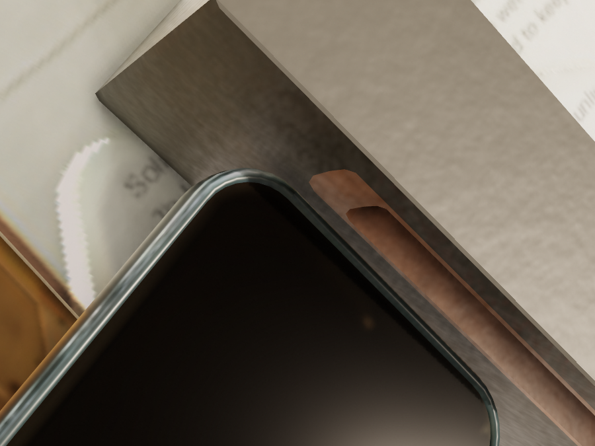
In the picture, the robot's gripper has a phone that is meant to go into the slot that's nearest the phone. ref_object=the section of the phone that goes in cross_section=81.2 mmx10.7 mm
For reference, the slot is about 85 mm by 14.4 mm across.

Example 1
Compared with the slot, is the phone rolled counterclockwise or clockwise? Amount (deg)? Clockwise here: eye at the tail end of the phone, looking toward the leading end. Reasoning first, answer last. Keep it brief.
Across its leading end, its midline runs from [262, 168] to [483, 390]
Matched to the slot, that would run from [263, 168] to [482, 390]
So it's rolled about 0°
So: 0°
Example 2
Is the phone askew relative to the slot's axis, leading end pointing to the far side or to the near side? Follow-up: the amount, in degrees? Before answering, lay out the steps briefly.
Leading end at [378, 285]
30 mm back along its center line: [293, 414]
If it were straight, that would be at [290, 415]
The difference has a component of 2.5 px to the near side
At about 0.97 px/mm, that's 2.5 / 0.97 = 2.6 mm
Its tail end leans asin(2.6 / 30) = 5° that way, so its leading end points to the far side
So: 5° to the far side
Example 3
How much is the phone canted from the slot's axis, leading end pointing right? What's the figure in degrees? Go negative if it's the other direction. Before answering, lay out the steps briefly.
Leading end at [378, 285]
30 mm back along its center line: [293, 414]
If it were straight, that would be at [290, 415]
The difference has a component of 2.8 px right
At about 5.66 px/mm, that's 2.8 / 5.66 = 0.5 mm
Its tail end leans asin(0.5 / 30) = 1° that way, so its leading end points left
So: -1
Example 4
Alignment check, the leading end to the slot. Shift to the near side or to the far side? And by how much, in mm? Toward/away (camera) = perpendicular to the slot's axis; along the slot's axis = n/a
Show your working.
Leading end at [378, 285], slot at [510, 355]
Gap along the axis ≈ 3.0 mm
Pushed straight in, it lands at [386, 273]
Its miss has a component of 3.8 px to the near side
Scale that way ≈ 1.78 px/mm
Offset = 3.8 / 1.78 = 2.1 mm
So: 2.1 mm to the far side
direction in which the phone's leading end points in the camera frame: [0.57, -0.72, 0.41]
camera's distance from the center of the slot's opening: 16.1 cm
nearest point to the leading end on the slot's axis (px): [503, 368]
